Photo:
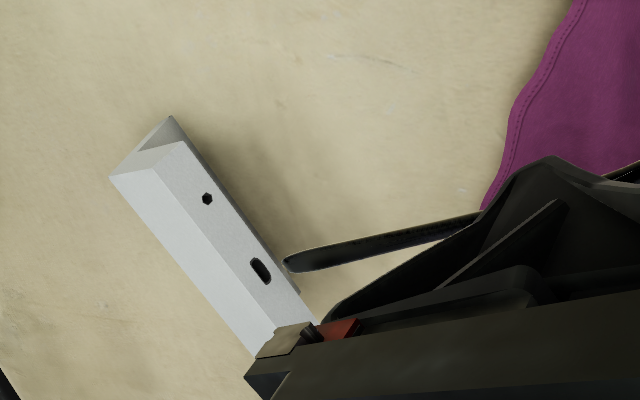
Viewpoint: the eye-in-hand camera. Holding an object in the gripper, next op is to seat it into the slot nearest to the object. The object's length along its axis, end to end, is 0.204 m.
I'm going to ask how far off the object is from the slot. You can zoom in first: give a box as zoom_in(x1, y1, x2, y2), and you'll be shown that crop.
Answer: zoom_in(230, 180, 360, 310)
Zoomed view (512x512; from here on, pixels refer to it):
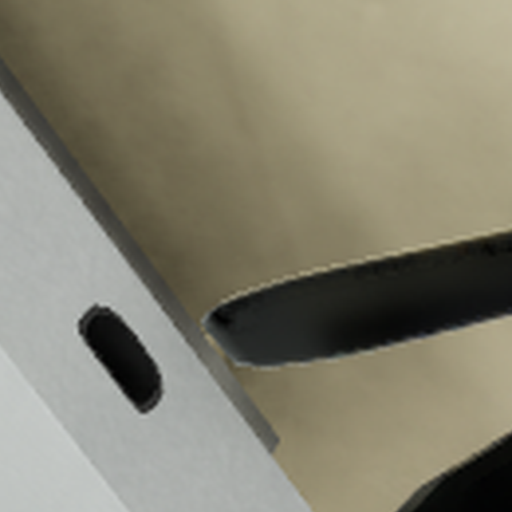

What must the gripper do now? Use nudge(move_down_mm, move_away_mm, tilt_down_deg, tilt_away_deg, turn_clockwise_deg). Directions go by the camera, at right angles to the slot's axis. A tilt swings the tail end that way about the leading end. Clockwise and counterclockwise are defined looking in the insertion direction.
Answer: nudge(1.9, -7.2, 9, 2, 0)

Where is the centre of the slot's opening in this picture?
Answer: (123, 356)

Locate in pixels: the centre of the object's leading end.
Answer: (214, 340)

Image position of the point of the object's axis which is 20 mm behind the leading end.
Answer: (339, 308)

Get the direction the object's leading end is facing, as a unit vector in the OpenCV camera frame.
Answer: [-0.59, 0.21, 0.78]

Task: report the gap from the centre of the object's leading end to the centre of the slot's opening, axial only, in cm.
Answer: 0.43

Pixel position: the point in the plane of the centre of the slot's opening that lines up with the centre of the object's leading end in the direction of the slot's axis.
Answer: (188, 339)

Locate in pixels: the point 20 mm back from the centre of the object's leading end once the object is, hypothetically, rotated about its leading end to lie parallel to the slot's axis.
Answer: (345, 346)
